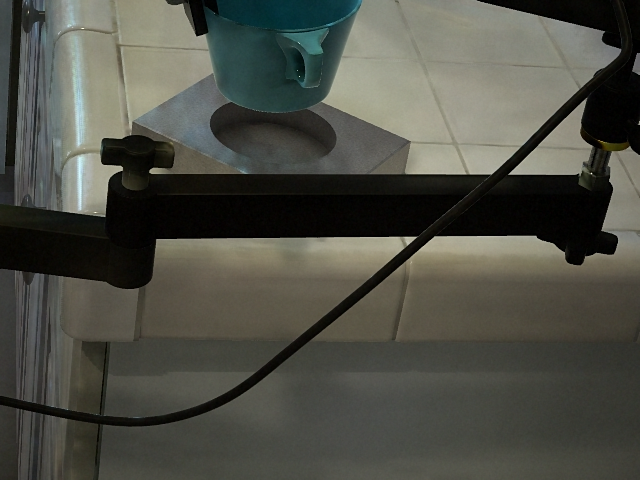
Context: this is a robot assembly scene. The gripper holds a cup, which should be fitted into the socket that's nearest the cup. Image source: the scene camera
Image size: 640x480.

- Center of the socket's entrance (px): (273, 130)
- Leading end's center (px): (273, 85)
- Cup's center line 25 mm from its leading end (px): (274, 49)
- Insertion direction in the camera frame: [-0.14, 0.81, 0.56]
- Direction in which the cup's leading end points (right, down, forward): [-0.06, 0.81, 0.58]

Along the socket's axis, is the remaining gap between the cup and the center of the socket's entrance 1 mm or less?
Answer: No
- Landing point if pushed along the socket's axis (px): (265, 138)
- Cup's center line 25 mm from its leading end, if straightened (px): (278, 49)
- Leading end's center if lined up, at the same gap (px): (281, 77)

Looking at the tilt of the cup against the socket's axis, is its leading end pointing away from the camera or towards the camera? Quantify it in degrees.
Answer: 1 degree away

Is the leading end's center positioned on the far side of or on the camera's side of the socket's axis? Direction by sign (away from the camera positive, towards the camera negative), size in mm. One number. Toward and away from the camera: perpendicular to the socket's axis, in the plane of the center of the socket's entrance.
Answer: -11.8

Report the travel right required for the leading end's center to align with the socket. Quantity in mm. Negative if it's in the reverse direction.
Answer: 4.1

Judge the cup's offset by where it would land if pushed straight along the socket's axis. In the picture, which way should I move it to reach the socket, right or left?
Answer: right

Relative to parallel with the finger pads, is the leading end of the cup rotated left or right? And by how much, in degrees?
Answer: 15 degrees left

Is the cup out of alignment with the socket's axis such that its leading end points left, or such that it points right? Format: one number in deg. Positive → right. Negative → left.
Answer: 5
